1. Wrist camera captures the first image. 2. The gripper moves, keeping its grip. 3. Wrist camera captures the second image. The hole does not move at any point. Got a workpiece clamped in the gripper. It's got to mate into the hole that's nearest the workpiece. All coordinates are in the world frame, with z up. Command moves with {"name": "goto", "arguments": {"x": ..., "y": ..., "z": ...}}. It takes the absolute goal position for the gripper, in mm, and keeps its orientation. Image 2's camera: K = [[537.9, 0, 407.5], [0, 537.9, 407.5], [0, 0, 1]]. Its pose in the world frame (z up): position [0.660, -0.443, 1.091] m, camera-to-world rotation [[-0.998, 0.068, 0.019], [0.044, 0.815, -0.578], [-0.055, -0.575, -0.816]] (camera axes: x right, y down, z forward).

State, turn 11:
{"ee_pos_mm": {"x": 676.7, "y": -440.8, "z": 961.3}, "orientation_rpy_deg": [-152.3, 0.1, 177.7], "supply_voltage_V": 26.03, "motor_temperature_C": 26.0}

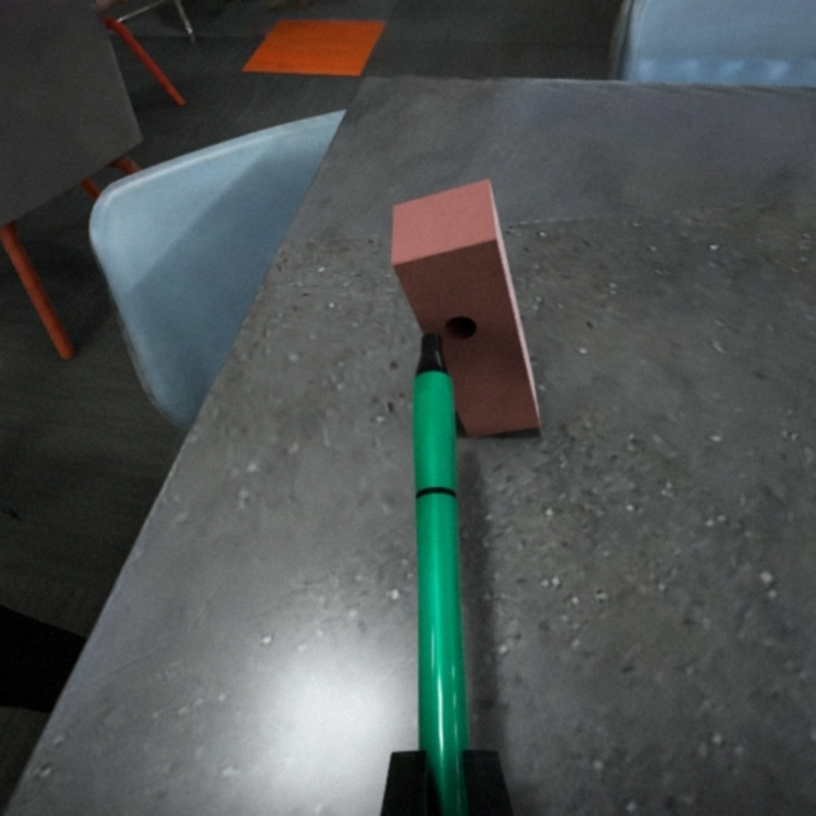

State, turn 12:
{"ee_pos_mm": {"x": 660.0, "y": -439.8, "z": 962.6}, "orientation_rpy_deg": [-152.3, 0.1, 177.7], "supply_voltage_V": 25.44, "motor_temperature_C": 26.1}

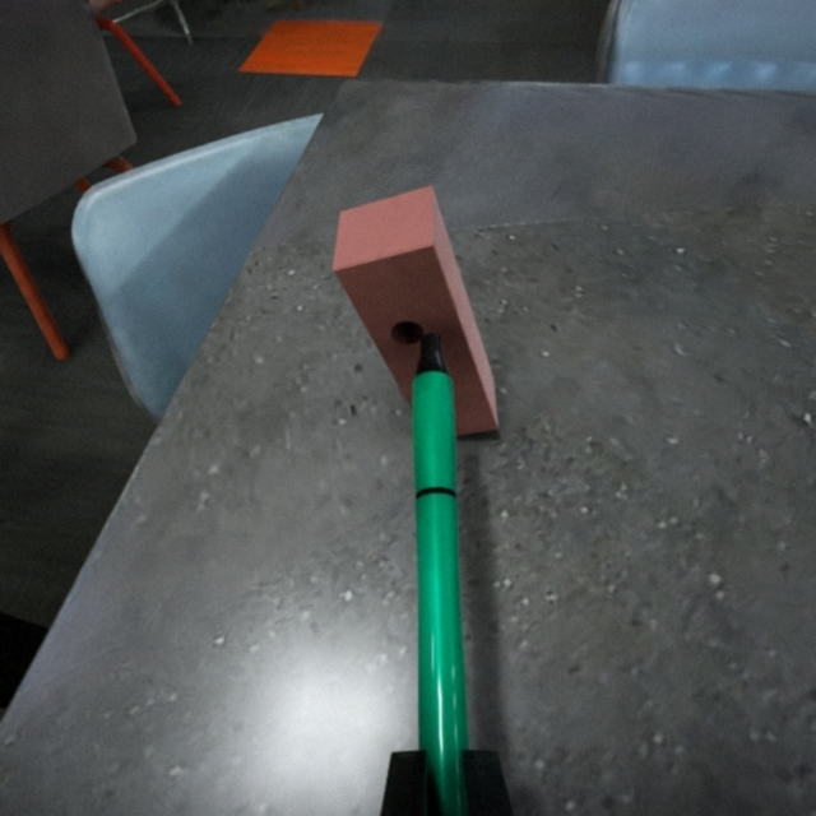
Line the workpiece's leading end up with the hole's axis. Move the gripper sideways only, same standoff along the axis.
{"name": "goto", "arguments": {"x": 667.6, "y": -440.2, "z": 959.4}}

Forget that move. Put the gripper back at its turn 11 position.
{"name": "goto", "arguments": {"x": 676.7, "y": -440.8, "z": 961.3}}

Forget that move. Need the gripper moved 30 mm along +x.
{"name": "goto", "arguments": {"x": 690.0, "y": -439.8, "z": 962.6}}
